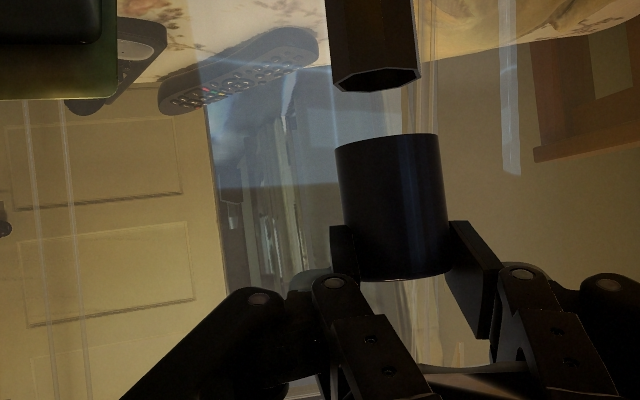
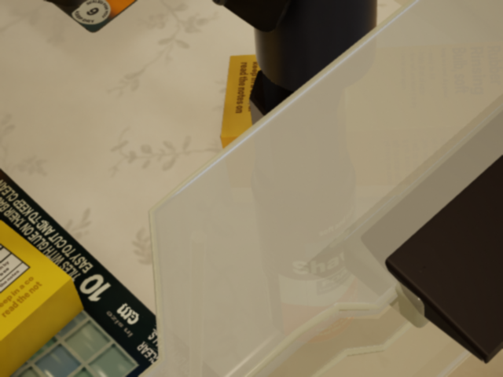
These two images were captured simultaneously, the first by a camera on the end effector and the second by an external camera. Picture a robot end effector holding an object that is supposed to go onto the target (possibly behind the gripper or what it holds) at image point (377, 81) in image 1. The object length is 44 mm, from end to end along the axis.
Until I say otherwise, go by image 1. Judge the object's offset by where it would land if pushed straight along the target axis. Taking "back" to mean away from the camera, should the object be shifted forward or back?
forward
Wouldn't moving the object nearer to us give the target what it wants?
Yes
